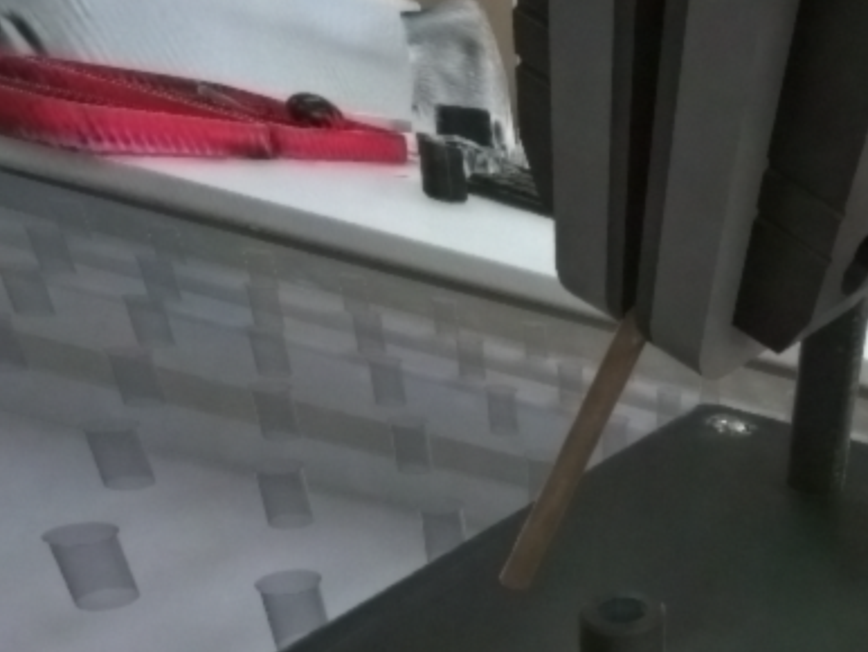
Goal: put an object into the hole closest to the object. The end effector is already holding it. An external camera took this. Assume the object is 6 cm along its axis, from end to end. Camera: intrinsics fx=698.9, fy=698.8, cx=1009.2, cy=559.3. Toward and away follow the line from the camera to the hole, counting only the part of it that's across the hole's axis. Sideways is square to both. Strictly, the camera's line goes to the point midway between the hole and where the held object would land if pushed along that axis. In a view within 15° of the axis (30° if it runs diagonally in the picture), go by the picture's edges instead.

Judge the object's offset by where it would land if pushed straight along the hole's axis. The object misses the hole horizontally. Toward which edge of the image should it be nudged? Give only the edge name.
right

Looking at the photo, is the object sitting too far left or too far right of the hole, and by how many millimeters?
Too far left, 9 mm

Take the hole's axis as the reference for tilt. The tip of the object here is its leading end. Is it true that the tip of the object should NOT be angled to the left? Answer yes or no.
yes

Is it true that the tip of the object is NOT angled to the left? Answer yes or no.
no

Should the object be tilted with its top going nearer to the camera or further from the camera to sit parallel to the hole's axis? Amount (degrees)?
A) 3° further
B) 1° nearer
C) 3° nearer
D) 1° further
C

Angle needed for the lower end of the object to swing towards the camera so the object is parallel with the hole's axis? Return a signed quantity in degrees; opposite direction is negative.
-3

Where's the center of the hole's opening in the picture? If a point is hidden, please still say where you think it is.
(622, 609)

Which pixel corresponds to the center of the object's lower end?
(513, 583)

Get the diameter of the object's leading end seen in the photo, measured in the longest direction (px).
30 px

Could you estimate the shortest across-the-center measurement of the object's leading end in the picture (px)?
12 px

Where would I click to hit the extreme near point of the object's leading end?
(513, 590)

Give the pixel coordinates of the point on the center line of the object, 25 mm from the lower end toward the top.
(620, 360)

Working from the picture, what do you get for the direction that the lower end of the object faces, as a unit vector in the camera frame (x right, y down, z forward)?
[-0.53, 0.83, 0.19]

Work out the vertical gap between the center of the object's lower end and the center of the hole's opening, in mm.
2 mm

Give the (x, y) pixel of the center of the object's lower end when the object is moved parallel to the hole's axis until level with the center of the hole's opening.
(514, 596)
